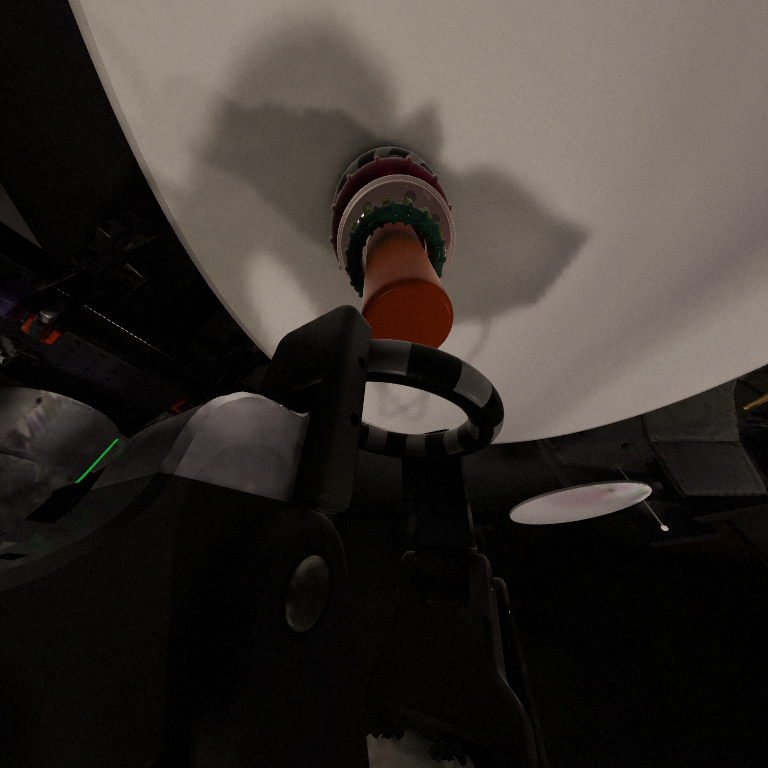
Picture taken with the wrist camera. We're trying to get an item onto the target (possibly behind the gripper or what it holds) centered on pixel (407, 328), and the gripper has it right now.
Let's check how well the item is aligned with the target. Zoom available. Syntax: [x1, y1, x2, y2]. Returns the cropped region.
[210, 180, 550, 520]
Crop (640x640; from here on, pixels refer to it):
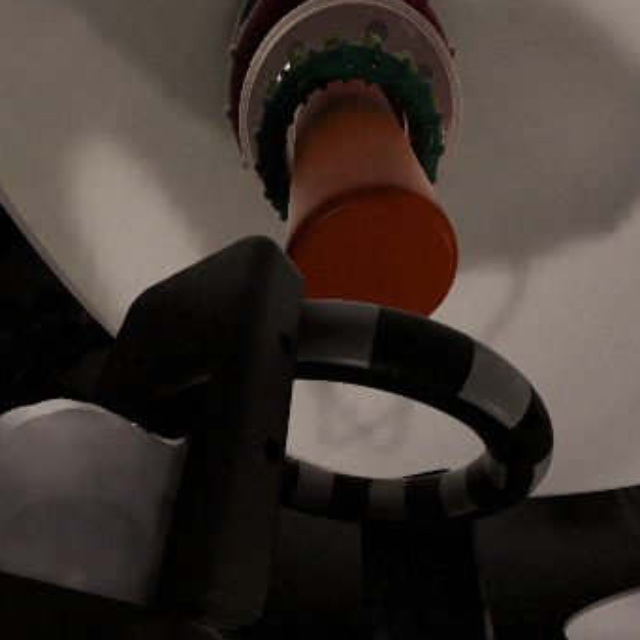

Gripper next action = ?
Swing the item's back end 14° to the right and 8° toward the viewer, pivoting on its leading end. Move the item 8 mm to the right. Then slide it straight on.

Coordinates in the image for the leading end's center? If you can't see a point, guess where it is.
[350, 417]

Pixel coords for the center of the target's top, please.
[372, 279]

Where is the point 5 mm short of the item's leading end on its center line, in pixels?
[345, 443]

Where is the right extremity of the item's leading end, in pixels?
[535, 431]

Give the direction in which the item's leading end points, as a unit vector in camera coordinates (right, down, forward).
[0.18, -0.82, 0.55]

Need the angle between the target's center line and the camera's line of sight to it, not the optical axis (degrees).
33

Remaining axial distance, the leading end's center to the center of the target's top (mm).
40 mm

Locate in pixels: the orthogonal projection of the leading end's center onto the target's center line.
[396, 412]

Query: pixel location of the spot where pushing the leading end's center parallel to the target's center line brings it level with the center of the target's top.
[338, 283]
